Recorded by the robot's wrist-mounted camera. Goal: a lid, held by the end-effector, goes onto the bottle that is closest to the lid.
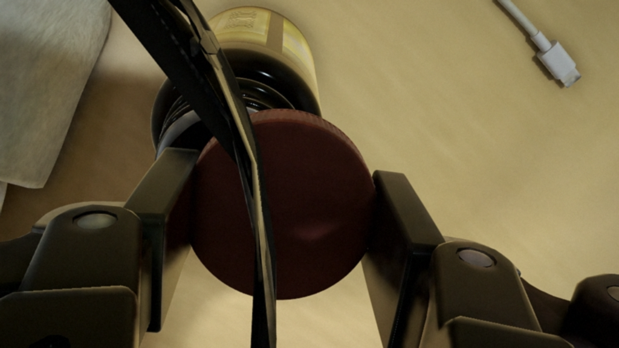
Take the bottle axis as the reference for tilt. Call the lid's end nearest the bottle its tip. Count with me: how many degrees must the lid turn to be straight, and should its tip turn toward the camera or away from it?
11 degrees, toward the camera.
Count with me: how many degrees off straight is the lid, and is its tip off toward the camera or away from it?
11 degrees, away from the camera.
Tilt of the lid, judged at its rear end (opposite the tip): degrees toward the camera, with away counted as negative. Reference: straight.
11°
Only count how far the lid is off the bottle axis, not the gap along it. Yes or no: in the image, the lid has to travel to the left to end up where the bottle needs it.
Yes
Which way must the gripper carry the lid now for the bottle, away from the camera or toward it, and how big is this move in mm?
Toward the camera, 0.7 mm.
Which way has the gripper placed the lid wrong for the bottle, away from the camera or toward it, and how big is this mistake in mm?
Away from the camera, 0.7 mm.
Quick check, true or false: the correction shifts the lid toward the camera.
True
